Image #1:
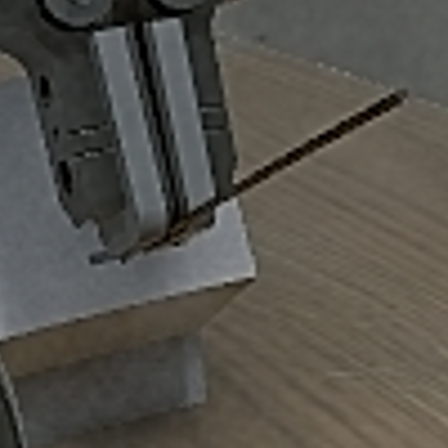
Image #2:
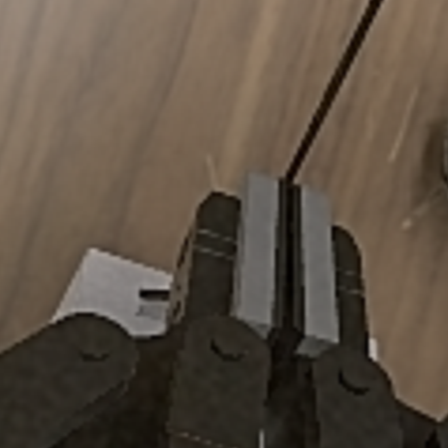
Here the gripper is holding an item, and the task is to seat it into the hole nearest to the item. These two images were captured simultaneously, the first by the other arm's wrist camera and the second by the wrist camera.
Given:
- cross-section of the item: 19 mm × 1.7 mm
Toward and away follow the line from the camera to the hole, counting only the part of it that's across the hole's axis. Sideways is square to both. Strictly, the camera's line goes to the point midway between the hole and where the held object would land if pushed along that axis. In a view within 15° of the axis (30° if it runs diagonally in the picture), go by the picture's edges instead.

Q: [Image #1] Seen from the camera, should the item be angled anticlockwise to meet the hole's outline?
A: No
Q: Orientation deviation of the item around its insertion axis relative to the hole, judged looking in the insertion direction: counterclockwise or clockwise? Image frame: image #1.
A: counterclockwise
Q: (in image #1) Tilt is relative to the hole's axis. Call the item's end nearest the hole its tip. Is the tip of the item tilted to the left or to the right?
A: The tip is tilted to the left.
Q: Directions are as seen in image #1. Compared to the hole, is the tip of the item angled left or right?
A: Left.
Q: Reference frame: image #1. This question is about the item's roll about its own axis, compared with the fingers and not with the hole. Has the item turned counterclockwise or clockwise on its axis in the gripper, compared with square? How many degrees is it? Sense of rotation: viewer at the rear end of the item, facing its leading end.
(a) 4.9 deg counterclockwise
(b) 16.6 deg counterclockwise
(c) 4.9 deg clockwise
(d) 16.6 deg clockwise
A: b
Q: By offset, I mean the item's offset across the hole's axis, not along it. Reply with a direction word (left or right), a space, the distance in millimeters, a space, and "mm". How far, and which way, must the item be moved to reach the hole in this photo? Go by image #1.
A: left 2.7 mm
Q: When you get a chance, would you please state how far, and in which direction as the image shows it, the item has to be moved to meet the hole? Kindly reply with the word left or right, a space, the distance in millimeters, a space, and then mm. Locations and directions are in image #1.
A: left 2.7 mm
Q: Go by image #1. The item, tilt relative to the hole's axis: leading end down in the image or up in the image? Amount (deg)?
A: 4.3 deg up
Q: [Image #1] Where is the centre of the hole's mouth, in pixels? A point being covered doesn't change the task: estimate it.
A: [137, 249]
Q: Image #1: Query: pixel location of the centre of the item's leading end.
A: [158, 239]
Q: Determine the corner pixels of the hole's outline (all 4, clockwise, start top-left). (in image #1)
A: [86, 255], [185, 232], [188, 243], [89, 266]
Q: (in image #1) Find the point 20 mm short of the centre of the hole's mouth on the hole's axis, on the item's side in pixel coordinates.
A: [161, 219]
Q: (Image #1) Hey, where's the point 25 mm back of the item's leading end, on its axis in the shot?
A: [204, 212]
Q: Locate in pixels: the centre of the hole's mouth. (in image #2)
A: [186, 324]
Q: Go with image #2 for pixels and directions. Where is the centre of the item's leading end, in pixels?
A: [184, 301]
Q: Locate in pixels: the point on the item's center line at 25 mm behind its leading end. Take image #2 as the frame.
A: [226, 207]
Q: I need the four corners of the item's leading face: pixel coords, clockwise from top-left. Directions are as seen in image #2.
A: [136, 295], [229, 299], [231, 306], [137, 303]
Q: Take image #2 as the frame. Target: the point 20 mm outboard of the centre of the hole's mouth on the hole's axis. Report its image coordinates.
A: [226, 264]
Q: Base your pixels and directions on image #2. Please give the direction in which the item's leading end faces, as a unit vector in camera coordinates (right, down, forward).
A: [-0.33, 0.71, 0.62]
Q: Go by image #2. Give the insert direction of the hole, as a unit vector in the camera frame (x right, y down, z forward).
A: [-0.39, 0.62, 0.68]
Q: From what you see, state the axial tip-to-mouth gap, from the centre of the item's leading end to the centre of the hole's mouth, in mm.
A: 5.9
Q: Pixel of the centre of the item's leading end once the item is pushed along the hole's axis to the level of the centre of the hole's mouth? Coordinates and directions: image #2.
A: [173, 318]
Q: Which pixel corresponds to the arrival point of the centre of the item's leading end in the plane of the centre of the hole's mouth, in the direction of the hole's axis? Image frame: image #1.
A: [151, 248]
